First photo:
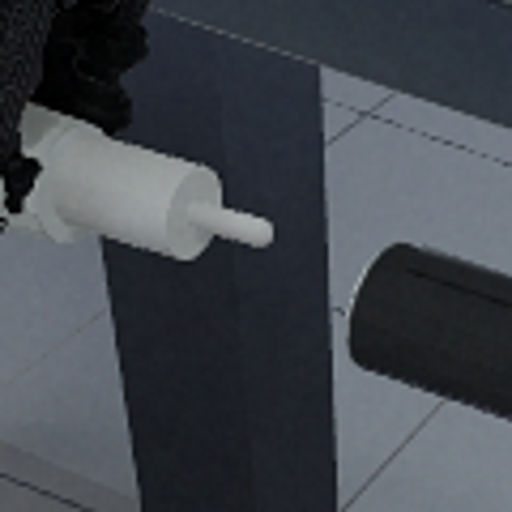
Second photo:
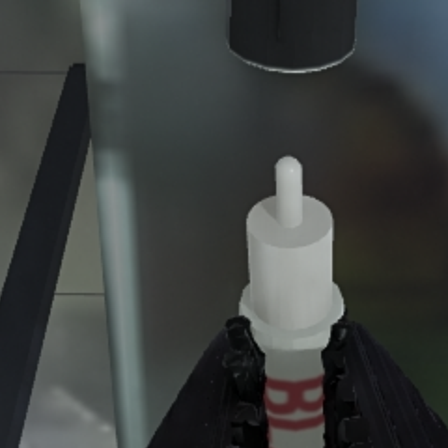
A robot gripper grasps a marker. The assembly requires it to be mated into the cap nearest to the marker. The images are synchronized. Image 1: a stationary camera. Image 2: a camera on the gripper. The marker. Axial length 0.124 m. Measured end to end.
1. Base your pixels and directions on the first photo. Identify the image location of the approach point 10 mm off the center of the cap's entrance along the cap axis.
(266, 262)
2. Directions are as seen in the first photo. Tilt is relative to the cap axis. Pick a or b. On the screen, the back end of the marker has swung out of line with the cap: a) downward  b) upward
a
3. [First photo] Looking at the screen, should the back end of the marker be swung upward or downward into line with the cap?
upward
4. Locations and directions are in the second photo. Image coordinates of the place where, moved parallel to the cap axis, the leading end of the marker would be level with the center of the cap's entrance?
(292, 59)
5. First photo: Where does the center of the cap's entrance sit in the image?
(379, 303)
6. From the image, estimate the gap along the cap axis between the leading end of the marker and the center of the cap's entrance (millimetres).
9
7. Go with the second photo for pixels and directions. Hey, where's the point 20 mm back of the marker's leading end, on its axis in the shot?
(292, 330)
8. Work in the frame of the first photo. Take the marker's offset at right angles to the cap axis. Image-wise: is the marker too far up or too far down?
Too far up
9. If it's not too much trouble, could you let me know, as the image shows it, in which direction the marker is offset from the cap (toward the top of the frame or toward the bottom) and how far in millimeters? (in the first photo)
Toward the top of the frame, 2 mm
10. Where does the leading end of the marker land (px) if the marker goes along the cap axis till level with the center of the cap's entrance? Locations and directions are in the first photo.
(378, 274)
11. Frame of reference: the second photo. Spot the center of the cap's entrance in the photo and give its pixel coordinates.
(290, 42)
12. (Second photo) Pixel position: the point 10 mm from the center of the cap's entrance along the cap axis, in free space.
(285, 147)
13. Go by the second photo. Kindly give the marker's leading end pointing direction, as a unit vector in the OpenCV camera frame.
[-0.05, -0.82, -0.57]
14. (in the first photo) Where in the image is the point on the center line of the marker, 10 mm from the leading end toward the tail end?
(154, 201)
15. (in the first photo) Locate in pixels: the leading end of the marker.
(271, 236)
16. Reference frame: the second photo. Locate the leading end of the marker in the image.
(288, 158)
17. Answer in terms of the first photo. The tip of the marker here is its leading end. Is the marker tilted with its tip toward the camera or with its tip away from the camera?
It's tilted 2° with its tip away from the camera.
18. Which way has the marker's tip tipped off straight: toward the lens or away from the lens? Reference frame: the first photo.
Away from the lens, by 2°.
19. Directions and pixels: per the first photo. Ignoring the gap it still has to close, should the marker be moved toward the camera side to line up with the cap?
No
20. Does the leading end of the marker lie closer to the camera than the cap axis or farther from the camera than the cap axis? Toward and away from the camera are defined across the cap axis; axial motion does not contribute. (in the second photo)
Closer
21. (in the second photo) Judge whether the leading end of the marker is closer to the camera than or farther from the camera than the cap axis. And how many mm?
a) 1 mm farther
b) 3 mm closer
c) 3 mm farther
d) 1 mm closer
b
